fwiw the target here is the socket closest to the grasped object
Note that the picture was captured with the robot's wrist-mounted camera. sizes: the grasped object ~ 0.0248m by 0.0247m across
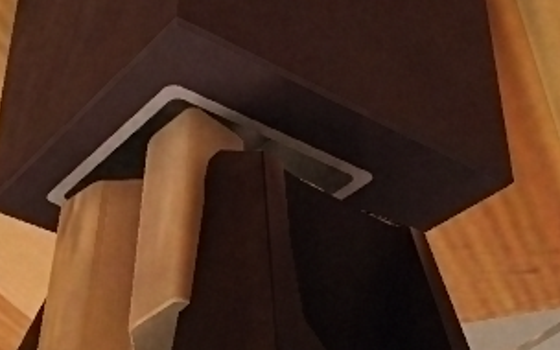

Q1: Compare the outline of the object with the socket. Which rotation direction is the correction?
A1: Counterclockwise

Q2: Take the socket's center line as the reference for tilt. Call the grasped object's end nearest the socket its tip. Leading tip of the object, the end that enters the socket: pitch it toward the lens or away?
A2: Toward the lens

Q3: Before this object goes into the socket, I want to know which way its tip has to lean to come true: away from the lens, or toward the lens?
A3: Toward the lens

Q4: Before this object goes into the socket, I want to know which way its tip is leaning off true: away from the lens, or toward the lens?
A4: Away from the lens
